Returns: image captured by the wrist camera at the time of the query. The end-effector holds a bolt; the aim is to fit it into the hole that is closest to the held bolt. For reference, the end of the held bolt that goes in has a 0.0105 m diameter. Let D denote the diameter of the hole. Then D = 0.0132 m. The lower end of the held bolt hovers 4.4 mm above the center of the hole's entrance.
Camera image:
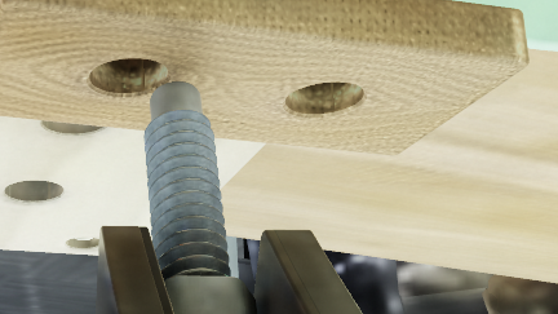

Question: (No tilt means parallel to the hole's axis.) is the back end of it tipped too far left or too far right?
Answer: right

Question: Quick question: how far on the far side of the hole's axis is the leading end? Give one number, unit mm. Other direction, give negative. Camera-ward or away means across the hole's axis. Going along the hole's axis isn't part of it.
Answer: -0.6

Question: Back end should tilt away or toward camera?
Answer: away

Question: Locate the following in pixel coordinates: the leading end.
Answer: (174, 97)

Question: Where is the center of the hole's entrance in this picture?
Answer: (128, 78)

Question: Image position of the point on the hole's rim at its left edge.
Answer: (89, 80)

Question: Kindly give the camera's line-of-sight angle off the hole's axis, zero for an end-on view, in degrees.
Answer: 63

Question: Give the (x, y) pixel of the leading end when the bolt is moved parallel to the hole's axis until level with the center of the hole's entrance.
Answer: (173, 73)

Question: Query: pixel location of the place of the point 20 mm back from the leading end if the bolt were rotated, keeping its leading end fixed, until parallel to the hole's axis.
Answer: (179, 210)
